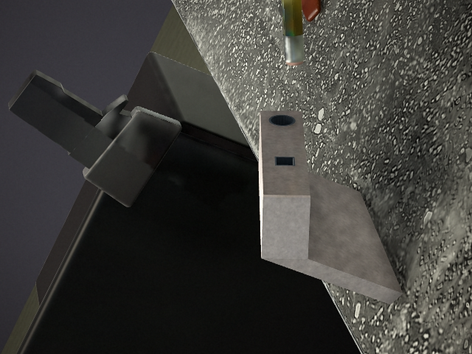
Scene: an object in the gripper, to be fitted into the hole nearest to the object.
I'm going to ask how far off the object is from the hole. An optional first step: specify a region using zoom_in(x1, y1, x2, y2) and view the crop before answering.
zoom_in(210, 0, 390, 180)
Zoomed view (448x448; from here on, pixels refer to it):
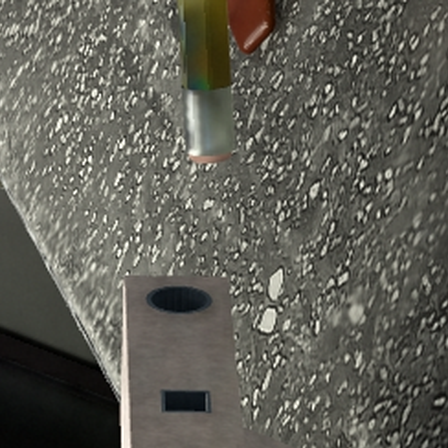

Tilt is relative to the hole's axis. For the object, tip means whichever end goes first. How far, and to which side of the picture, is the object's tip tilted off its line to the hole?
5° to the right

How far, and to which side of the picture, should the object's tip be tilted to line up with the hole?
5° to the left

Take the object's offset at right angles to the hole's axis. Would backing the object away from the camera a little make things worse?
Yes

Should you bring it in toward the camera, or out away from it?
In toward the camera

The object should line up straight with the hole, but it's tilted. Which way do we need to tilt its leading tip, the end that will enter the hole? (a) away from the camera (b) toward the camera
a

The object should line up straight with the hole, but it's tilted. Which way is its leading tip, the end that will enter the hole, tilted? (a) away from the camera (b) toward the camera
b

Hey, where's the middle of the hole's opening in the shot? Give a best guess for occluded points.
(179, 299)

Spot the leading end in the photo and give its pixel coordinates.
(211, 160)

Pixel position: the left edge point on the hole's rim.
(150, 298)

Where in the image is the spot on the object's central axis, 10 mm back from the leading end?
(207, 95)

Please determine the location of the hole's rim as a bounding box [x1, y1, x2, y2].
[150, 287, 207, 311]

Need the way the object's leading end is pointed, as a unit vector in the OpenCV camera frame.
[0.06, 0.95, 0.31]

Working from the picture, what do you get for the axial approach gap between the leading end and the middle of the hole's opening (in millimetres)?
23

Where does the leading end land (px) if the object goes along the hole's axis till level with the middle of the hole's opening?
(206, 296)

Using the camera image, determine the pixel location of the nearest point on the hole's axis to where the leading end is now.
(183, 163)

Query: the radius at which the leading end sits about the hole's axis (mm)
4
